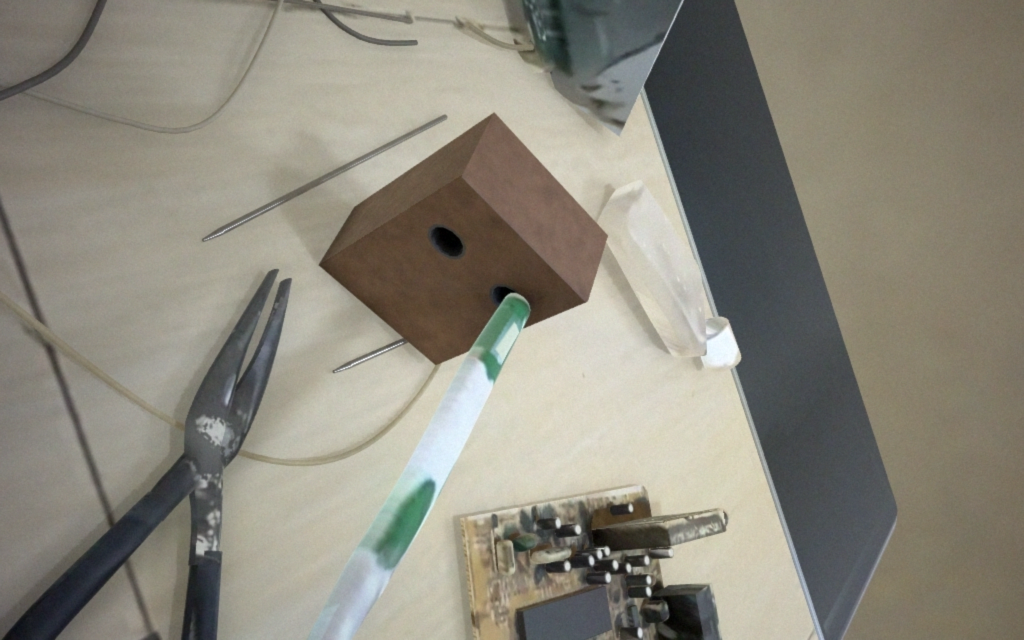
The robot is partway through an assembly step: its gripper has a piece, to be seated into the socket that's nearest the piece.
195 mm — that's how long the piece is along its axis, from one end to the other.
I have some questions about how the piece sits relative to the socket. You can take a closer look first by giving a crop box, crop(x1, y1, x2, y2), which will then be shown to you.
crop(450, 240, 620, 410)
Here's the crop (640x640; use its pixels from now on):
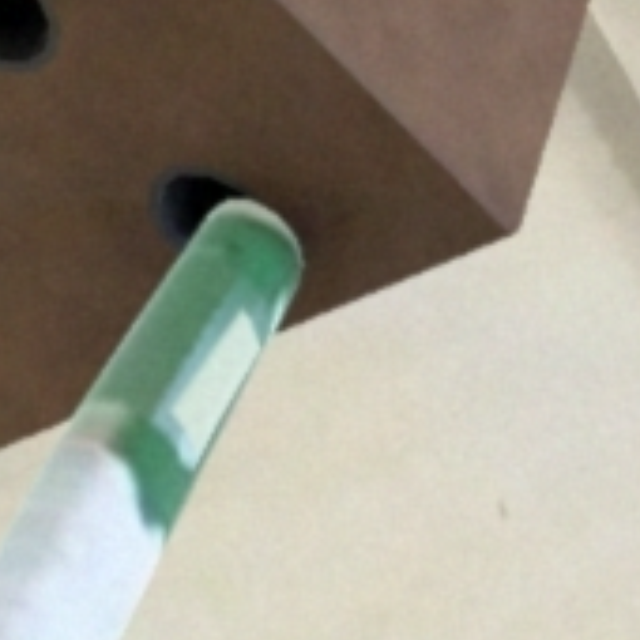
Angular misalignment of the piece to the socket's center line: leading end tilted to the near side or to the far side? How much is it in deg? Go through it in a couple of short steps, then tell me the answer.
If it were straight, the piece would be seen about 50° from end-on
It's seen about 40° from end-on
Its rear end leans 50 - 40 = 10° to the near side, so its leading end points to the far side
Answer: 10° to the far side
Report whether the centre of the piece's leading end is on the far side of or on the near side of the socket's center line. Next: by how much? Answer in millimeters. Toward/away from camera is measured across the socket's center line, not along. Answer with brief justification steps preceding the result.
Leading end at (254, 248), socket at (216, 225)
Gap along the axis ≈ 2.1 mm
Pushed straight in, it lands at (260, 232)
Its miss has a component of 9.5 px to the near side
Scale that way ≈ 7.05 px/mm
Offset = 9.5 / 7.05 = 1.3 mm
Answer: 1.3 mm to the near side
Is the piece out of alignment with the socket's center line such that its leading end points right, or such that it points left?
right
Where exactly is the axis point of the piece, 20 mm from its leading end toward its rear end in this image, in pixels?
(182, 376)
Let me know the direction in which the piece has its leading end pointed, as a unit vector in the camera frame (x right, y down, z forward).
[0.32, -0.57, 0.76]
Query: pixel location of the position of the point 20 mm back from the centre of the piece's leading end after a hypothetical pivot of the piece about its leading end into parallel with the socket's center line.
(193, 411)
